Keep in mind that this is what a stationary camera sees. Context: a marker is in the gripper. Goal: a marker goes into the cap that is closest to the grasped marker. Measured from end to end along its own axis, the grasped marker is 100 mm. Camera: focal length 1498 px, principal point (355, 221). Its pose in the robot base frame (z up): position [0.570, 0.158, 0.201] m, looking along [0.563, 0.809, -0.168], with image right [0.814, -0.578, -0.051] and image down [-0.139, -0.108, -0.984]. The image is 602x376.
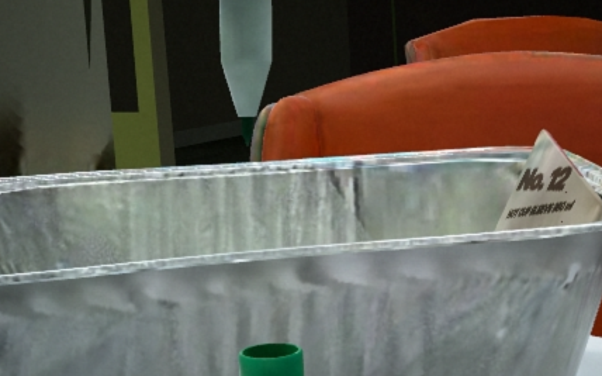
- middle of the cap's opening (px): (270, 350)
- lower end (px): (247, 147)
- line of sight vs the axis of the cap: 76 deg
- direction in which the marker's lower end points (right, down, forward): [0.01, 0.99, 0.13]
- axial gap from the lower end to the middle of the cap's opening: 33.9 mm
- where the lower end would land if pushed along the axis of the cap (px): (260, 347)
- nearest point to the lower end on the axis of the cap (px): (257, 148)
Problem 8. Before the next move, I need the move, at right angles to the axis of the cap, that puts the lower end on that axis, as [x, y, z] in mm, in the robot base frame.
[-0.1, -3.3, 0.0]
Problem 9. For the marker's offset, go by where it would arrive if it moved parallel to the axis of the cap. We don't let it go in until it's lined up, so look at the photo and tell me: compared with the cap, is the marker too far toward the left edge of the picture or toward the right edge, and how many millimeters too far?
Toward the left edge, 1.6 mm
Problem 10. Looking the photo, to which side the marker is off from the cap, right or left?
Left
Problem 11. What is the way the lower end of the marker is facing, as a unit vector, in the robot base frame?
[-0.06, -0.01, -1.00]
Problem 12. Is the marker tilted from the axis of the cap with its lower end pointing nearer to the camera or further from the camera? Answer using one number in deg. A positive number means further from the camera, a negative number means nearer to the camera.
-2
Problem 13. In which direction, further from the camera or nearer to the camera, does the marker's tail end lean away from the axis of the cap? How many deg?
further, 2 deg
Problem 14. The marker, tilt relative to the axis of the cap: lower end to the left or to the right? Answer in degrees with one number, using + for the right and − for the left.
-3
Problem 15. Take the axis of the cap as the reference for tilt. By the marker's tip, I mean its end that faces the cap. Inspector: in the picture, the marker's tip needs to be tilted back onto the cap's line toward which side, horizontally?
Right
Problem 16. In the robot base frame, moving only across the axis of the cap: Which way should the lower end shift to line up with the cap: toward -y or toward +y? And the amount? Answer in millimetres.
-y, 3.3 mm
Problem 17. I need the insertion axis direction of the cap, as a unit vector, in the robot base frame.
[0.00, 0.00, -1.00]
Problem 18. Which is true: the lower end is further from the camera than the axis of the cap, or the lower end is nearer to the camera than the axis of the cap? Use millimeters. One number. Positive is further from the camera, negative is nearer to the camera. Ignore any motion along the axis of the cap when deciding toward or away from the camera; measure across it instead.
2.8
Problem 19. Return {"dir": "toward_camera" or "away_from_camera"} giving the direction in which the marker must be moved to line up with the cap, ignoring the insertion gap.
{"dir": "toward_camera"}
